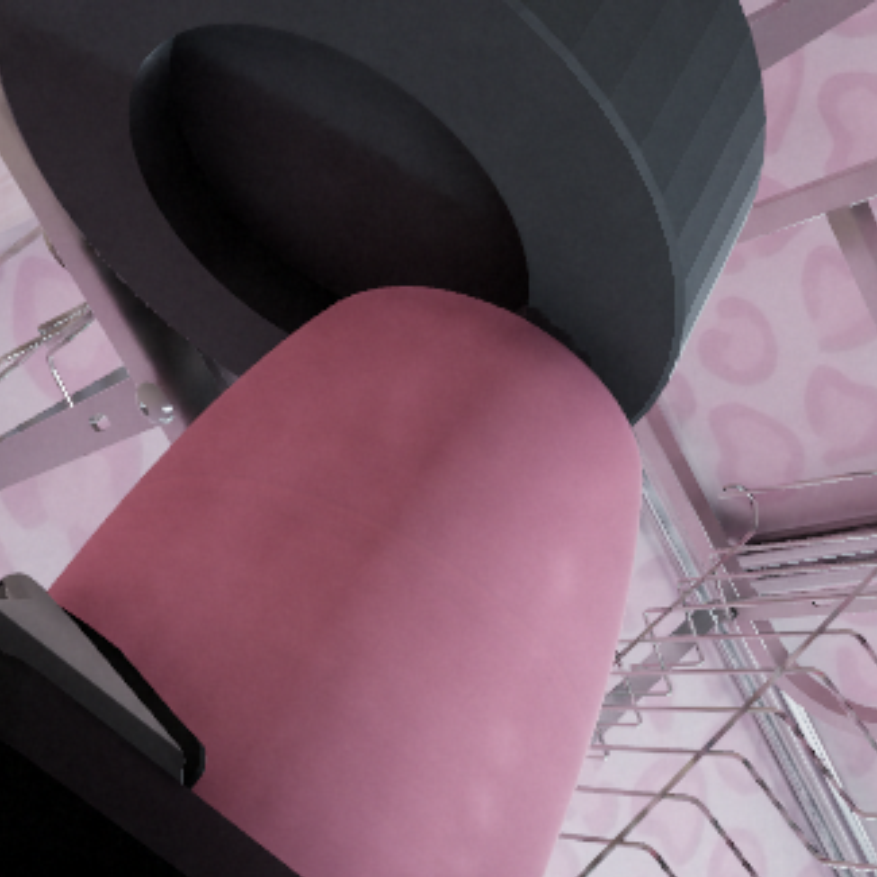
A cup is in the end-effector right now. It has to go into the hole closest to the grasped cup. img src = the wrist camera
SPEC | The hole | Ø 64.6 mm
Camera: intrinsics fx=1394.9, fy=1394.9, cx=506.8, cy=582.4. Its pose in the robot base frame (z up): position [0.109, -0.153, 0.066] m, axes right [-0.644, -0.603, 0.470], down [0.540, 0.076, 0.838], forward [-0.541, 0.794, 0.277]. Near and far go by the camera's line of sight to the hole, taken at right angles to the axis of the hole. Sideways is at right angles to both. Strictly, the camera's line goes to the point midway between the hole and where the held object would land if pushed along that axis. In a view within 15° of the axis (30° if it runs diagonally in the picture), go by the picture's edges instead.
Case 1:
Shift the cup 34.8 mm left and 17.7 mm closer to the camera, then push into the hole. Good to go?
Not yet. Tilt the cup's back end 5° farther from the camera, pivoting on its leading end. Then make that move, and guide it straight in.

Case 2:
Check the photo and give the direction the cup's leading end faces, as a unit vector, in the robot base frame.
[-0.94, 0.13, -0.31]

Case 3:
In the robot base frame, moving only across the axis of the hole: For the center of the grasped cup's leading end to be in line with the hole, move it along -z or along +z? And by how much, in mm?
36.5 mm -z

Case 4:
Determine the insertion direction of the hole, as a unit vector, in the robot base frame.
[-0.94, 0.06, -0.35]
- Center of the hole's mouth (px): (325, 220)
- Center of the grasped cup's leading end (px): (475, 418)
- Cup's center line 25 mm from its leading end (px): (410, 535)
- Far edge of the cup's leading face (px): (415, 495)
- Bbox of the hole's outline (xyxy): [128, 24, 528, 376]
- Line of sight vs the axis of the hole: 54°
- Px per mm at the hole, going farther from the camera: 4.1
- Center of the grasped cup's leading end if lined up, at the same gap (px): (314, 237)
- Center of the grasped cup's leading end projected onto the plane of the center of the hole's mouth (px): (484, 402)
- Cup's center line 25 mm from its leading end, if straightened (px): (406, 540)
